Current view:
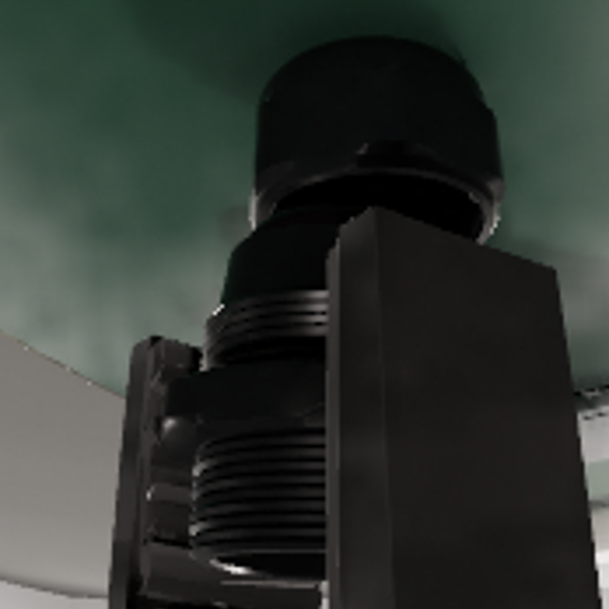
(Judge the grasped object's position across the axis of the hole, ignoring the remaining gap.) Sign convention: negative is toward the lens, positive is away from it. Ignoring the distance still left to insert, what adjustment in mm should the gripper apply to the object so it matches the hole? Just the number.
13.1

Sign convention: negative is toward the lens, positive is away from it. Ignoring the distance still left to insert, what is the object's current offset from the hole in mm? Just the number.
-13.1

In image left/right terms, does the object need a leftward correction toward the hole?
No

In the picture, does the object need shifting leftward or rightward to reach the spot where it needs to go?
It needs shifting rightward.
